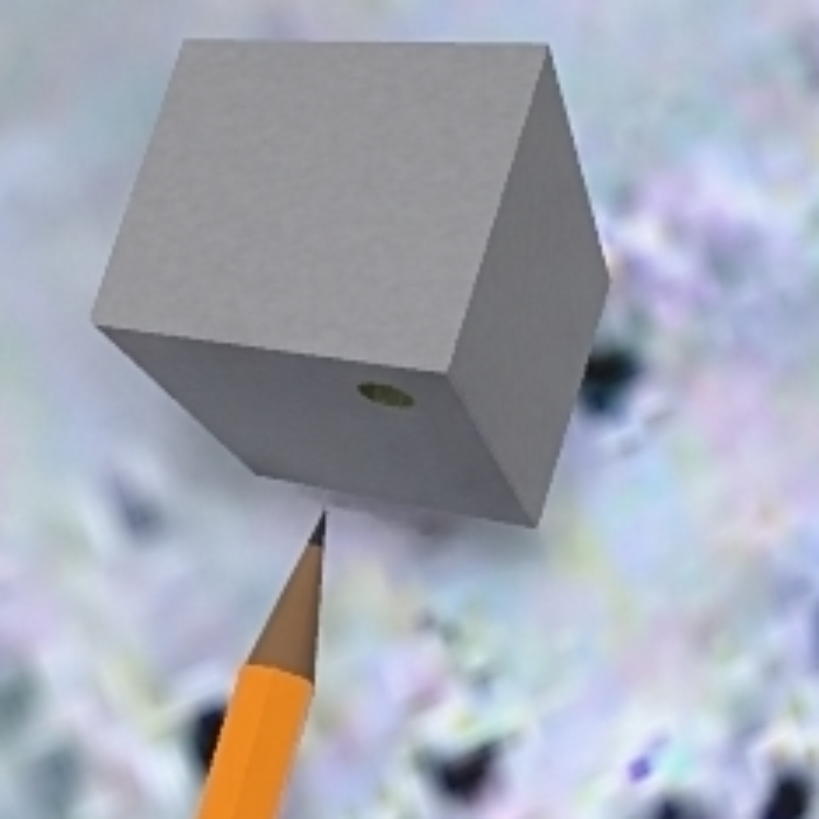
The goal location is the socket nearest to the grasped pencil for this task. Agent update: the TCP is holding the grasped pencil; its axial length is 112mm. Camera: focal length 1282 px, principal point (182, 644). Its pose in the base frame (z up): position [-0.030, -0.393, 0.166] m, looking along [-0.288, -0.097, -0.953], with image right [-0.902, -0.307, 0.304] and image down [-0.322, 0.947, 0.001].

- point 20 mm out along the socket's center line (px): (326, 583)
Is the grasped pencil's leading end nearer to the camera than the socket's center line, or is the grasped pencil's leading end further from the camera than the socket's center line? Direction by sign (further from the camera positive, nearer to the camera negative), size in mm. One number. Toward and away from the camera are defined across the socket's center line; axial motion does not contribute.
-5
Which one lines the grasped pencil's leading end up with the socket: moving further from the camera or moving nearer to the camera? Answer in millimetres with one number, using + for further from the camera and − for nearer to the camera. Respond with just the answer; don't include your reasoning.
5
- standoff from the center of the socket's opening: 14 mm
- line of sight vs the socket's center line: 71°
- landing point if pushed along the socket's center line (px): (368, 373)
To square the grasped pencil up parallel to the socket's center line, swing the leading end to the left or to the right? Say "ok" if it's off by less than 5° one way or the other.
ok
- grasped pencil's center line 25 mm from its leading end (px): (254, 759)
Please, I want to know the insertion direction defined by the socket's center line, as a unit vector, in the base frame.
[0.00, -1.00, 0.00]
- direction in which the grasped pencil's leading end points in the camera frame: [0.28, -0.94, 0.19]
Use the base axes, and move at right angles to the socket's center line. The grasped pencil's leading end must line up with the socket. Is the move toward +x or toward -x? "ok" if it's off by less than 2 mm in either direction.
-x
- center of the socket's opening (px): (386, 395)
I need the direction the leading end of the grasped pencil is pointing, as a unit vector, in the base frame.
[-0.01, -1.00, -0.10]
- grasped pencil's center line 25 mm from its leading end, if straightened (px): (246, 759)
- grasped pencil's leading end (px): (325, 509)
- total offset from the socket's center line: 5 mm
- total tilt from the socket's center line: 6°
